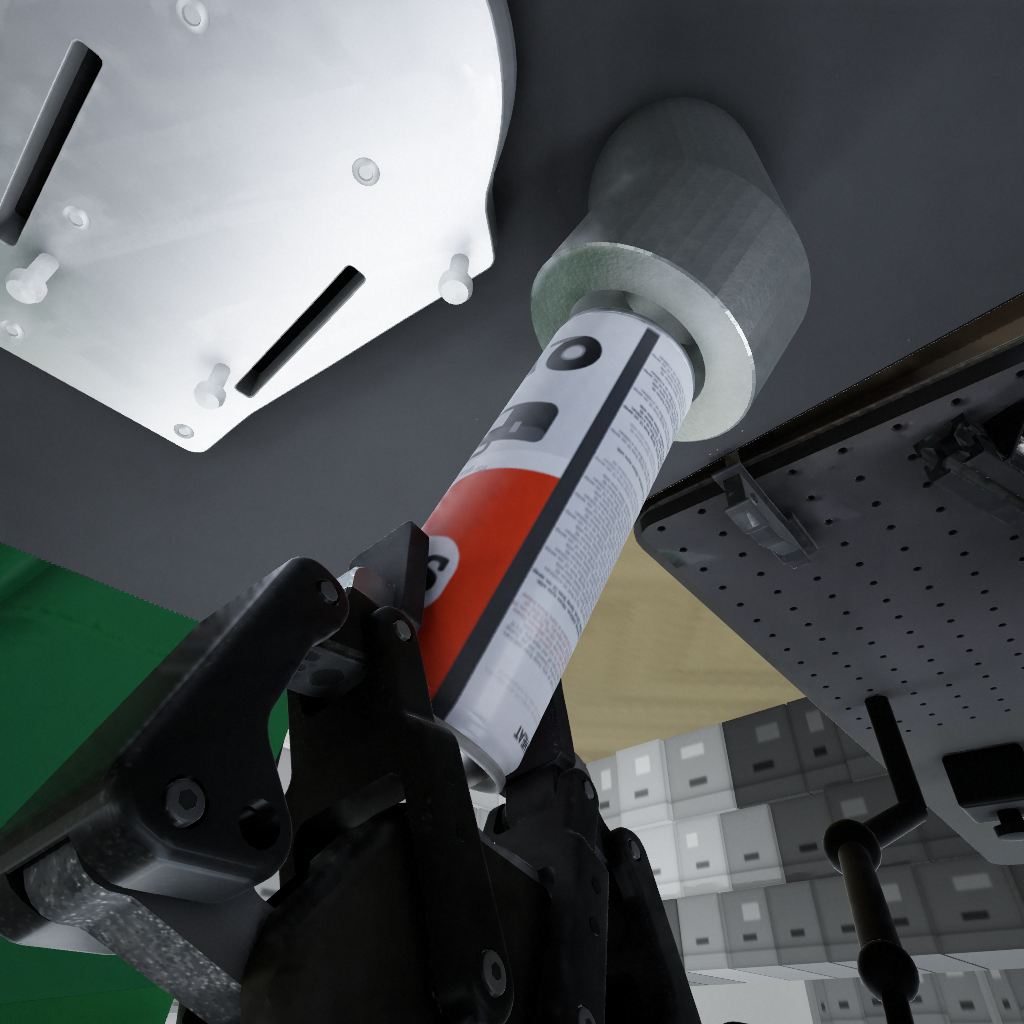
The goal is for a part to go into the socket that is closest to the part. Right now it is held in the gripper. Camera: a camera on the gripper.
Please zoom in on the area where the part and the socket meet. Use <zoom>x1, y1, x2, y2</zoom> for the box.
<zoom>260, 220, 860, 820</zoom>
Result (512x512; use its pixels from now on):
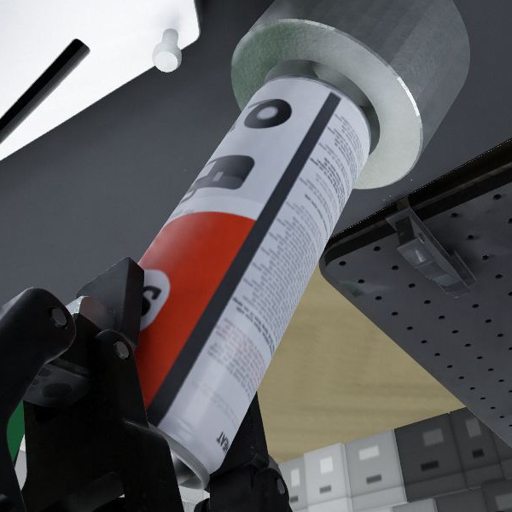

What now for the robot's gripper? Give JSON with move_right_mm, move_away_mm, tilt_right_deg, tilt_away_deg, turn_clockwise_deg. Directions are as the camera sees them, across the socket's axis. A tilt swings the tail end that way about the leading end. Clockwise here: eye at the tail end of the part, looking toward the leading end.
{"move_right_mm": -0.2, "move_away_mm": -0.3, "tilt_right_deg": -4, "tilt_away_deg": 9, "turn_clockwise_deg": 0}

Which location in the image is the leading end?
[309, 128]

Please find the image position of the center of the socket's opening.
[318, 114]

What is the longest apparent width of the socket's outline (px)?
131

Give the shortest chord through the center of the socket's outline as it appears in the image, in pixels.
85

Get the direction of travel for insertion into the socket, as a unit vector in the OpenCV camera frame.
[0.55, -0.75, 0.37]

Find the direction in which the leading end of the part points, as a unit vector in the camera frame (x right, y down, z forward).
[0.45, -0.74, 0.50]

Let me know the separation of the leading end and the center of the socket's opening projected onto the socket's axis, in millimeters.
8

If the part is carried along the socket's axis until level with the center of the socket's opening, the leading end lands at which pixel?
[318, 115]

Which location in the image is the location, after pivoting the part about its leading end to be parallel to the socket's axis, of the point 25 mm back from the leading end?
[278, 171]
